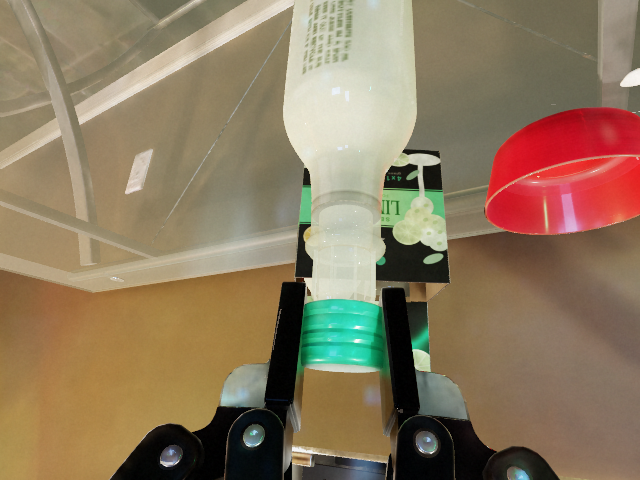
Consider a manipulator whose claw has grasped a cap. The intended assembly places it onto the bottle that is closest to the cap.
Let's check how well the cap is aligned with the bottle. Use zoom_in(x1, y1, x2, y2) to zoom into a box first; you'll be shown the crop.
zoom_in(280, 280, 420, 420)
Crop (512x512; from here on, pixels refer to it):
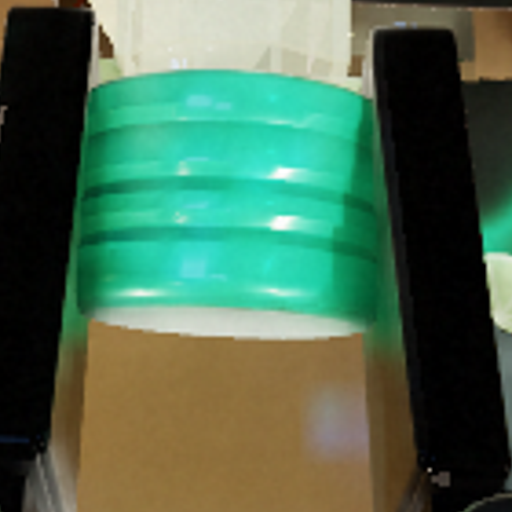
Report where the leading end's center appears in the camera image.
(230, 105)
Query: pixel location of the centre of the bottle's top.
(232, 69)
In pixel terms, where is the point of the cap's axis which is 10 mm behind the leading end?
(226, 226)
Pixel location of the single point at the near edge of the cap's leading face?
(231, 65)
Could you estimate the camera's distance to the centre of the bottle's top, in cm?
12.2 cm
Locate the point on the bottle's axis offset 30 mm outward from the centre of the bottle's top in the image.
(219, 460)
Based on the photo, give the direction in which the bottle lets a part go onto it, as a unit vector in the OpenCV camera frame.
[0.05, -0.93, 0.37]
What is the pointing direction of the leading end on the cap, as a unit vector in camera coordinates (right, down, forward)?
[0.06, -0.92, 0.39]
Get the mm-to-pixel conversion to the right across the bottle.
12.1
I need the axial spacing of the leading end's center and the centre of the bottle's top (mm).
2.4
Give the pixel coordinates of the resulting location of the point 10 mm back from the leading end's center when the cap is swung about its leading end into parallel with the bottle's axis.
(226, 226)
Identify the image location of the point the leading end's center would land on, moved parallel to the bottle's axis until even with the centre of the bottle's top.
(231, 77)
